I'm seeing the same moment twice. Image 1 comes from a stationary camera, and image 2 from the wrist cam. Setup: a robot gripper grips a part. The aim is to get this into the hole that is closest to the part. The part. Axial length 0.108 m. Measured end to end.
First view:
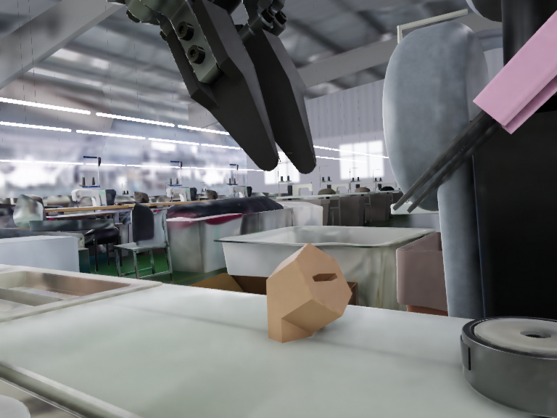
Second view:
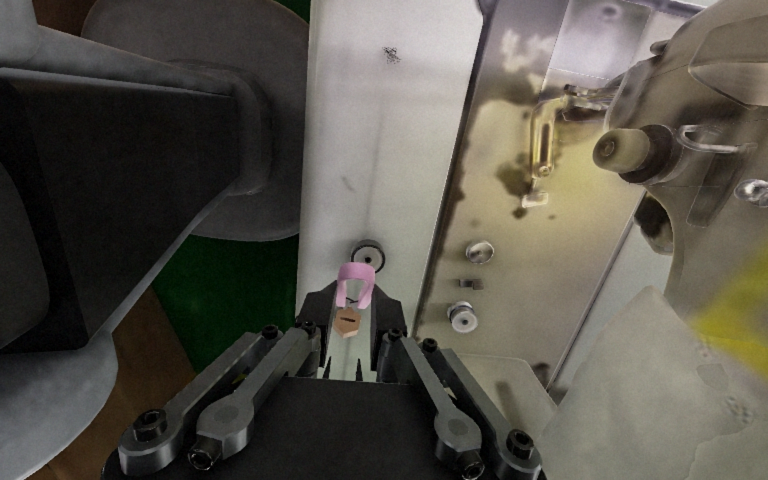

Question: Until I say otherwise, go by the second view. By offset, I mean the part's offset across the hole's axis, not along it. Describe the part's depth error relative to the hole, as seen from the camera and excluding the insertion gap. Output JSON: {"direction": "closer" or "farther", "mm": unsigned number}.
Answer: {"direction": "closer", "mm": 4.2}
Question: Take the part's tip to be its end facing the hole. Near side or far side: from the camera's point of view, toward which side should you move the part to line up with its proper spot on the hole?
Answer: Far side
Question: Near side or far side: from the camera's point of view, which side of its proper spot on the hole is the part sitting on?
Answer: Near side
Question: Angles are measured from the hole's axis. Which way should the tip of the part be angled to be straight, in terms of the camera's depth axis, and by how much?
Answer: Toward the camera, 11°
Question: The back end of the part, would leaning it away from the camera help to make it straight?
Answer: Yes
